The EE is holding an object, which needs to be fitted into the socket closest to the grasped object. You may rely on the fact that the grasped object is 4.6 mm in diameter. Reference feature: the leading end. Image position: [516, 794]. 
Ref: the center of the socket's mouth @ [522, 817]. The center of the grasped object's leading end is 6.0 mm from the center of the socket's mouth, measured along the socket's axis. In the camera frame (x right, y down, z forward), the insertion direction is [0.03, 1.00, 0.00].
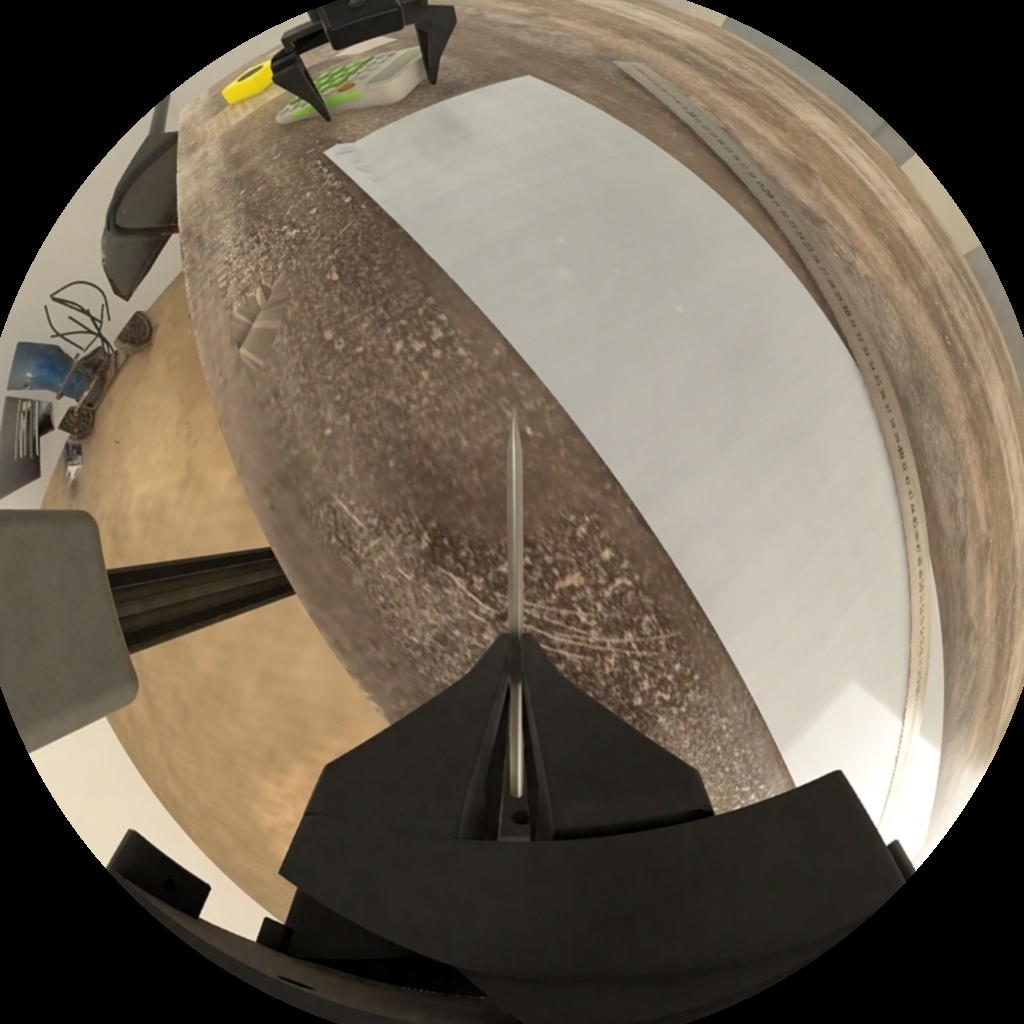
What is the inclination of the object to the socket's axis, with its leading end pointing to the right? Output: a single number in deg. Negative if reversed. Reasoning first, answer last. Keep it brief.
Leading end at [516, 794]
50 mm back along its center line: [516, 681]
If it were straight, that would be at [513, 680]
The difference has a component of 2.9 px to the right
At about 3.21 px/mm, that's 2.9 / 3.21 = 0.9 mm
Its tail end leans asin(0.9 / 50) = 1° that way, so its leading end points to the left
So: -1

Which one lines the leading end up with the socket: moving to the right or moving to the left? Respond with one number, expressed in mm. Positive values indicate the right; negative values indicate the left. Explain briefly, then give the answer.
Leading end at [516, 794], socket at [522, 817]
Gap along the axis ≈ 6.0 mm
Pushed straight in, it lands at [517, 805]
Its miss has a component of 5.0 px to the left
Scale that way ≈ 2.76 px/mm
Offset = 5.0 / 2.76 = 1.8 mm
So: 1.8

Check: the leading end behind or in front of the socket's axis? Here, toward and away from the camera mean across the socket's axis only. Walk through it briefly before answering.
Leading end at [516, 794], socket at [522, 817]
Gap along the axis ≈ 6.0 mm
Pushed straight in, it lands at [517, 805]
Its miss has a component of 12.0 px away from the viewer
Scale that way ≈ 1.78 px/mm
Offset = 12.0 / 1.78 = 6.7 mm
So: Behind
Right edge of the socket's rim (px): [534, 816]
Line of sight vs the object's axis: 46 deg
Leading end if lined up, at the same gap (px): [522, 806]
